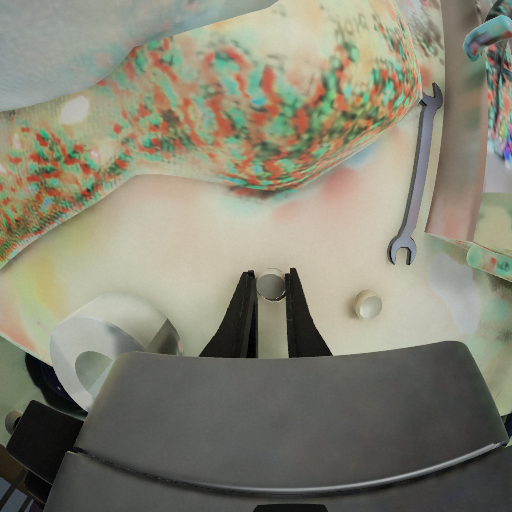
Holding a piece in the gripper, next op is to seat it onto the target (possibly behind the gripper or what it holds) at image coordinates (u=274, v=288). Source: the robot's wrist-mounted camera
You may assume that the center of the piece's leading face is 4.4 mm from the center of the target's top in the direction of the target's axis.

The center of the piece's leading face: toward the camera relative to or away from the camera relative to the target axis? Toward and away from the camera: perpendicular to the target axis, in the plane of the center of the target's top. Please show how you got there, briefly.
Leading end at (271, 282), target at (274, 288)
Gap along the axis ≈ 4.4 mm
Pushed straight on, it lands at (270, 279)
Its miss has a component of 9.8 px toward the camera
Scale that way ≈ 1.83 px/mm
Offset = 9.8 / 1.83 = 5.4 mm
So: Toward

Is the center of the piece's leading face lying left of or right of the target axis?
Left

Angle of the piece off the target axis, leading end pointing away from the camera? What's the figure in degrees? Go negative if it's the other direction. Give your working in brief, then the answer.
If it were straight, the piece would be seen about 17° from end-on
It's seen about 29° from end-on
Its rear end leans 29 - 17 = 12° away from the camera, so its leading end points toward the camera
So: -12
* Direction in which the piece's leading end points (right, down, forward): [0.09, -0.40, 0.91]
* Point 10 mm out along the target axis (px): (276, 295)
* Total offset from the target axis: 5.4 mm
